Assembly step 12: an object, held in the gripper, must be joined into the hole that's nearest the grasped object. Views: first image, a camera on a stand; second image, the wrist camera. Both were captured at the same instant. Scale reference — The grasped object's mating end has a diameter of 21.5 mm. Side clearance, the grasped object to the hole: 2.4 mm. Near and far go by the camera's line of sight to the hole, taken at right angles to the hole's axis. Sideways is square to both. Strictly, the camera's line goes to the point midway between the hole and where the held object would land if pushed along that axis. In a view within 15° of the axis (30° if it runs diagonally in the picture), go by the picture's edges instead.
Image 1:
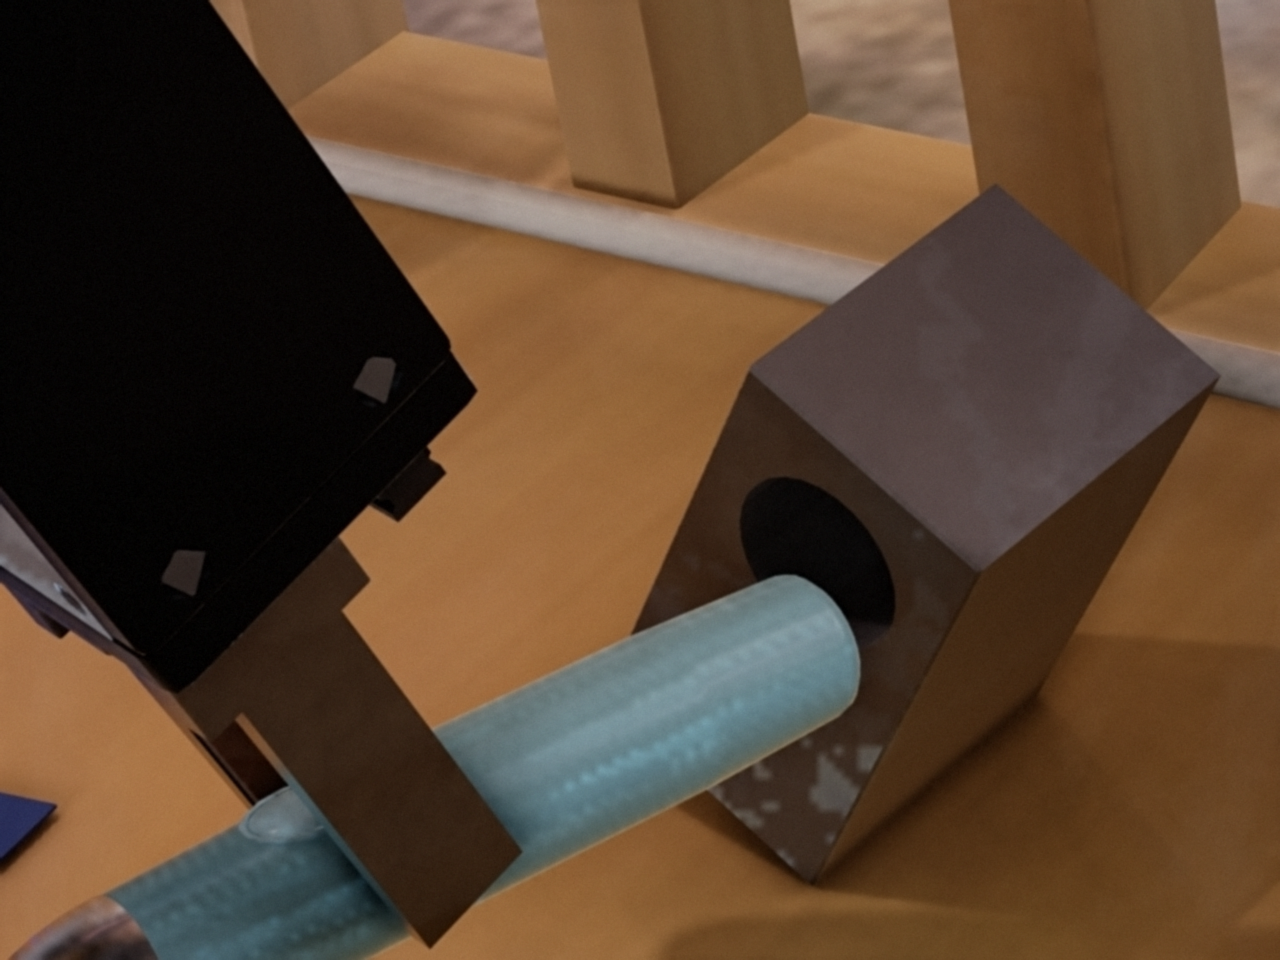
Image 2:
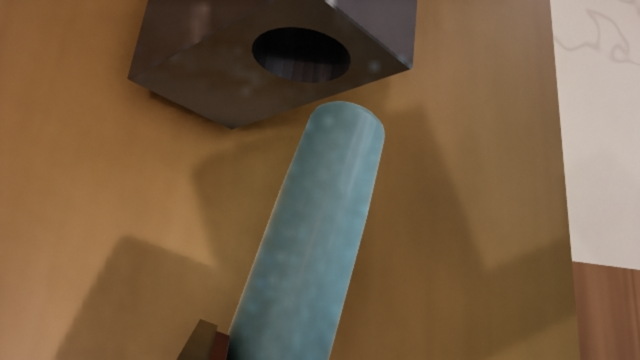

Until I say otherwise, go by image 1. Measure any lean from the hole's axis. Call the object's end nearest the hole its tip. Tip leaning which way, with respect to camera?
Toward the camera.
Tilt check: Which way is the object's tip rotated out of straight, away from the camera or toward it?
The tip is rotated 5° toward the camera.
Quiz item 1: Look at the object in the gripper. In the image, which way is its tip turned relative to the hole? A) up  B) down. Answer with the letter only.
B
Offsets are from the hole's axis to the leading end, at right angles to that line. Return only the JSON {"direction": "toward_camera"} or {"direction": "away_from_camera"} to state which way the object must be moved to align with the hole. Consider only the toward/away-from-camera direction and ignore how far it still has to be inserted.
{"direction": "away_from_camera"}
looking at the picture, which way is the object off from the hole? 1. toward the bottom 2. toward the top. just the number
1
